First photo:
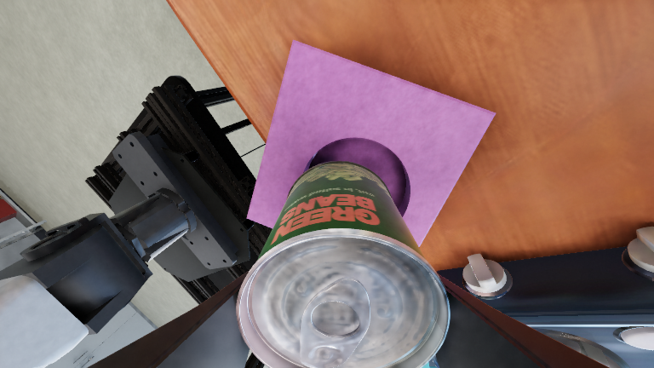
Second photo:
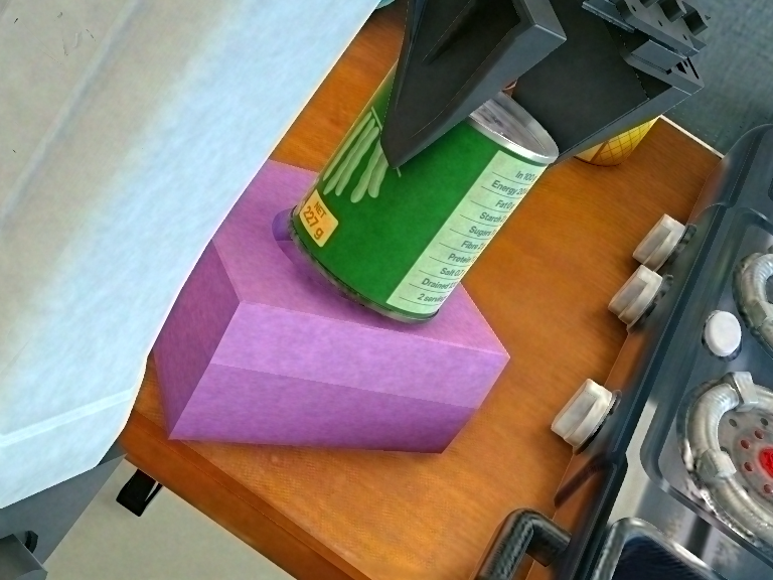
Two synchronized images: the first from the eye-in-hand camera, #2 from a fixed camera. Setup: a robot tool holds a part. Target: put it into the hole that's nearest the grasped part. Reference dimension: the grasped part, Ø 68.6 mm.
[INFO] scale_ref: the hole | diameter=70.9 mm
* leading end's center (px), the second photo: (362, 265)

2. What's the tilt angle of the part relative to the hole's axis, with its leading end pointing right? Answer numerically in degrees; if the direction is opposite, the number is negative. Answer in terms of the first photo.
-7

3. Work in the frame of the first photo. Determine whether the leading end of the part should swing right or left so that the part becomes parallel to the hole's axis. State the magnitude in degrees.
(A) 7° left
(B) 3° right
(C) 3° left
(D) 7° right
D
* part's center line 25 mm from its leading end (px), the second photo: (398, 214)
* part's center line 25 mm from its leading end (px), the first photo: (339, 233)
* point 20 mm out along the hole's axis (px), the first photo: (351, 204)
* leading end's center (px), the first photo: (338, 211)

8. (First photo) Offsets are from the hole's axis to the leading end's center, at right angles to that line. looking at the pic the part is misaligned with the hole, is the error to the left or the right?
to the left

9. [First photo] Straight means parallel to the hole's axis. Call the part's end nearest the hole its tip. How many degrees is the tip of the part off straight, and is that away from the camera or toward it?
2°, toward the camera

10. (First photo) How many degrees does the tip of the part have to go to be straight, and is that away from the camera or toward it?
2°, away from the camera
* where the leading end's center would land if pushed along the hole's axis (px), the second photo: (355, 277)
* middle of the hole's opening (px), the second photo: (353, 259)
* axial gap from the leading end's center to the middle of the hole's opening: 6 mm
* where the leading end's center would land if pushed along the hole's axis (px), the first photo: (339, 208)
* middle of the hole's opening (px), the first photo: (353, 192)

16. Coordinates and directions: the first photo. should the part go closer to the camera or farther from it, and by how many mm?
closer to the camera, 13 mm

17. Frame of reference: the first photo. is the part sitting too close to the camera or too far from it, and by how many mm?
too far from the camera, 13 mm
